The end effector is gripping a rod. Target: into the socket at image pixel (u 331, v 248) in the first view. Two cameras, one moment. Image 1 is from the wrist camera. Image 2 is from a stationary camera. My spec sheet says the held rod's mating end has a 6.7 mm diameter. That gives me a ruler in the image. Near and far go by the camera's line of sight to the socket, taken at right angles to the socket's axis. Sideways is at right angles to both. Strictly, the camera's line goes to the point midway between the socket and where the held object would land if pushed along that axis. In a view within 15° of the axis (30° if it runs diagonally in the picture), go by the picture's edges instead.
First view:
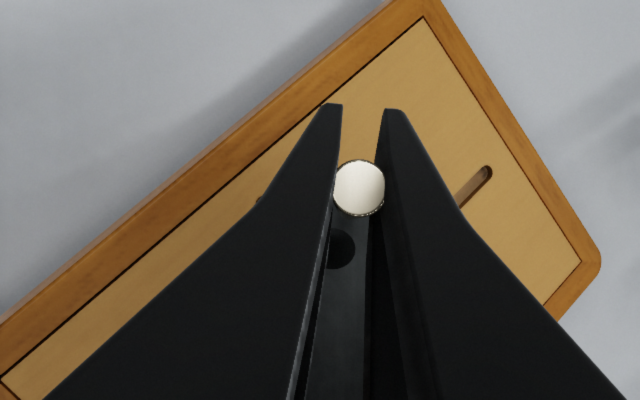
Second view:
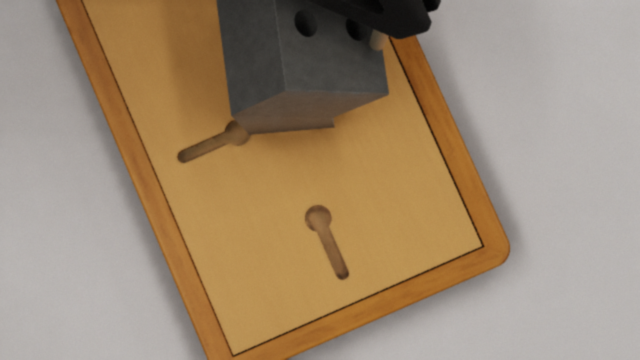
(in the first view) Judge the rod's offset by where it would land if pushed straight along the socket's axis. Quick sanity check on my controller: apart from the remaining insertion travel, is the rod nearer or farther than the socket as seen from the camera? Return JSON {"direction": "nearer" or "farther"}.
{"direction": "farther"}
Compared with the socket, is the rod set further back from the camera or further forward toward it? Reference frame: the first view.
Further back
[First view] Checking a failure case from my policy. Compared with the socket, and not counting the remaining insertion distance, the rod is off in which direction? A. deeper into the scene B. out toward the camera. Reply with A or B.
A
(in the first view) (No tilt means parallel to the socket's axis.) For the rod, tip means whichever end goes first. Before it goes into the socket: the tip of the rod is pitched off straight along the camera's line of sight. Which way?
Away from the lens
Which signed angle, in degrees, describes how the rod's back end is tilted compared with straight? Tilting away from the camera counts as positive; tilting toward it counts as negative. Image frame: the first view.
-29°
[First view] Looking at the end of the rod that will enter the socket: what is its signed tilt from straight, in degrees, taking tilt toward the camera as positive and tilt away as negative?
-29°
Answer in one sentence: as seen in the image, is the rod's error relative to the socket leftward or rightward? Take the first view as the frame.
Its error is rightward.
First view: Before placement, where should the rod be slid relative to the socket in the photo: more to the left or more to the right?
It should be slid more to the left.
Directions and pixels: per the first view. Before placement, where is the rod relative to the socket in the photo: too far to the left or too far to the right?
It's too far to the right.
